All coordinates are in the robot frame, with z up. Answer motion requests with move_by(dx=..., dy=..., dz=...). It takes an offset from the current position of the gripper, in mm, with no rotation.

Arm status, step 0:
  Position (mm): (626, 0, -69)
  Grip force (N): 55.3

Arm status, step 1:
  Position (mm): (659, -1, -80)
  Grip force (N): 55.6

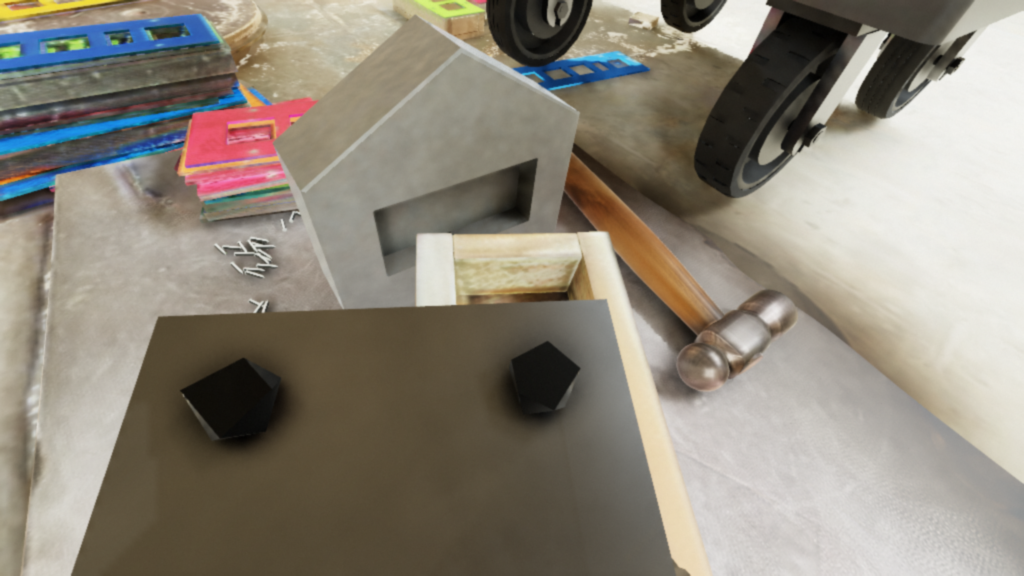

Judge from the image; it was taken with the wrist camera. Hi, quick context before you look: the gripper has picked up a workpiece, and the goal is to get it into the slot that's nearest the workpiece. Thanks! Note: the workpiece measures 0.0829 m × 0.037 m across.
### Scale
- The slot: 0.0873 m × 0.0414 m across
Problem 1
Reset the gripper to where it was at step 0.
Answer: move_by(dx=-33, dy=1, dz=11)
